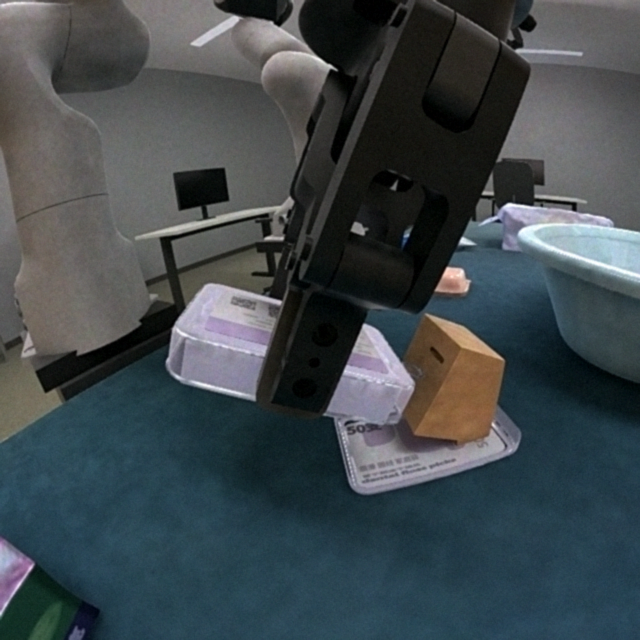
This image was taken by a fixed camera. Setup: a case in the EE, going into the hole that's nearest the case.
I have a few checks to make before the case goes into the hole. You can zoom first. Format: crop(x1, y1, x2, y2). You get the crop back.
crop(340, 300, 490, 450)
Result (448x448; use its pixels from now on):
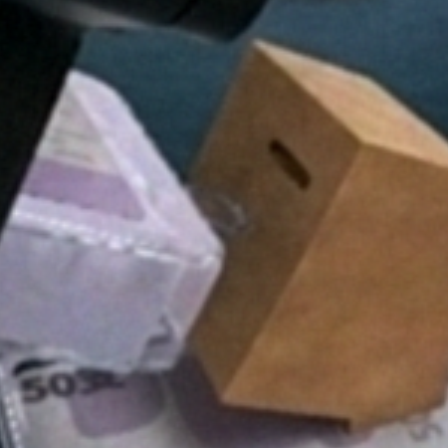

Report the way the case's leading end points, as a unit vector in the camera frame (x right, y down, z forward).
[0.94, 0.25, 0.22]

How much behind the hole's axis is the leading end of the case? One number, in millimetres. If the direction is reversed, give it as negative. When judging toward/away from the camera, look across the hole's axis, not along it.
4.0

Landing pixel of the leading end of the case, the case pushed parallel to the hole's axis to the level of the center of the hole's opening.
(258, 220)

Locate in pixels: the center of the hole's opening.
(289, 163)

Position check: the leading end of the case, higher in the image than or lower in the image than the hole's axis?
Lower

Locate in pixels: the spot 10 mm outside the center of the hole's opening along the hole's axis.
(234, 148)

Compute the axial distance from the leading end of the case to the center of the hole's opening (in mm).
1.8 mm

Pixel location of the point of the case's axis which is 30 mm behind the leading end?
(69, 177)

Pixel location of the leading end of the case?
(249, 218)

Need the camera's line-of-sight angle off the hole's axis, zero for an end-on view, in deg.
55°

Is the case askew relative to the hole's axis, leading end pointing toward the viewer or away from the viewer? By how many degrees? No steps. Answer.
Toward, 1°

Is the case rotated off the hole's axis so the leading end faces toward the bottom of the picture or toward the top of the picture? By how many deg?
Up, 1°

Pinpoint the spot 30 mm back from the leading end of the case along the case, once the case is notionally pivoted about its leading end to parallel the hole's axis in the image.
(71, 174)
